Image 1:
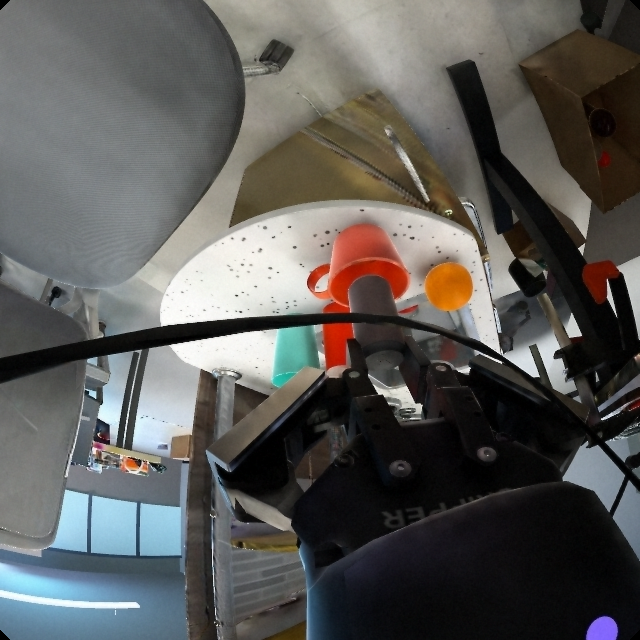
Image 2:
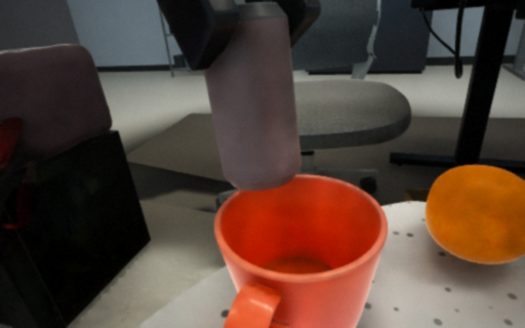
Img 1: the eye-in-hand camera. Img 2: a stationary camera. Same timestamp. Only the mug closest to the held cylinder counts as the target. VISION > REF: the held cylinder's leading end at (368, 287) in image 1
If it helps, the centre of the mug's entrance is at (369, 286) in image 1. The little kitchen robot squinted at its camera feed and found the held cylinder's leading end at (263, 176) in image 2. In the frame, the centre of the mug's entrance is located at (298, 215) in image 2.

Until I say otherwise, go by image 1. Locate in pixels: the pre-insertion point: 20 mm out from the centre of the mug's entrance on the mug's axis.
(373, 310)
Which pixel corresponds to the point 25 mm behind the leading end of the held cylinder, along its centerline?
(374, 318)
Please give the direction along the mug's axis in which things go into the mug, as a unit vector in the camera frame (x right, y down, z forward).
[-0.04, -0.85, 0.53]
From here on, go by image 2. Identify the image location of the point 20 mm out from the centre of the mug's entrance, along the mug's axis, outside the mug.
(296, 162)
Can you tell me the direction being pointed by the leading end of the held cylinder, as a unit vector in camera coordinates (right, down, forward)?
[0.13, 0.93, 0.35]
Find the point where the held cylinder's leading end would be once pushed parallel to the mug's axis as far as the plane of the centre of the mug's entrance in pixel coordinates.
(265, 203)
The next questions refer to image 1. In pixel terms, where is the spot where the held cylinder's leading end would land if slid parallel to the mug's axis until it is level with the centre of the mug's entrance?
(366, 273)
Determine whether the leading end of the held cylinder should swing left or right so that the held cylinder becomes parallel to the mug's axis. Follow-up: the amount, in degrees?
right, 2°
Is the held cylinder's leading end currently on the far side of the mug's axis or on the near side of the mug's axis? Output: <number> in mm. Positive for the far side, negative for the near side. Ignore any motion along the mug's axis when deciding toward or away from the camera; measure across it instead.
-14.1
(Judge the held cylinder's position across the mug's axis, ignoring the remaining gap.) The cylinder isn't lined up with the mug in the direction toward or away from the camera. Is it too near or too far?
Too near
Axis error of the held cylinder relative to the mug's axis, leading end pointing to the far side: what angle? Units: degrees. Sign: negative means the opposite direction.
+5
